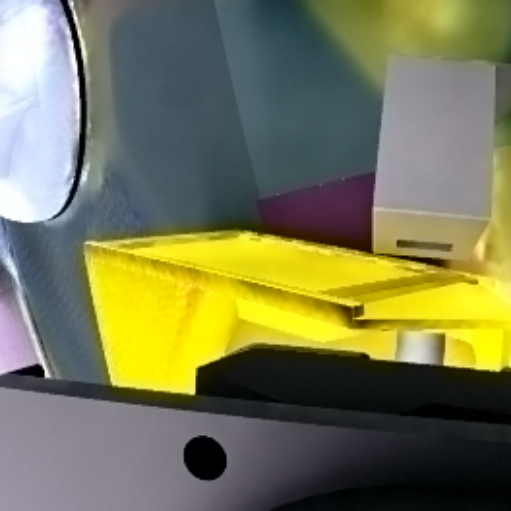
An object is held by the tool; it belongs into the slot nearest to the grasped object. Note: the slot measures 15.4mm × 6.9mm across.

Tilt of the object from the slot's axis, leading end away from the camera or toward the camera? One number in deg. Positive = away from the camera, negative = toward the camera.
+7
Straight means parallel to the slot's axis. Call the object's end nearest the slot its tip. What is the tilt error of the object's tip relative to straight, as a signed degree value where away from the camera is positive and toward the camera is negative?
+7°
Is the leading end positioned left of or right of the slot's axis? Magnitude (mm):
Right, 0.6 mm
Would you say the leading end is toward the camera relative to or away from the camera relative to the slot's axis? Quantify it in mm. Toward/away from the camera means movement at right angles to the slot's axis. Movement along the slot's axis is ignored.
Away, 4.0 mm
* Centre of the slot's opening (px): [425, 245]
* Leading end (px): [421, 334]
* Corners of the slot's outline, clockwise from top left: [397, 239], [455, 244], [452, 251], [396, 247]
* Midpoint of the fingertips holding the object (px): [415, 447]
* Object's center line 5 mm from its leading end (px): [420, 352]
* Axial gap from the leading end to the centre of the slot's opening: 23.5 mm
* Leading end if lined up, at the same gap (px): [419, 331]
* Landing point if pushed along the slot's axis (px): [427, 250]
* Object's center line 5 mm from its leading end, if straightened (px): [420, 352]
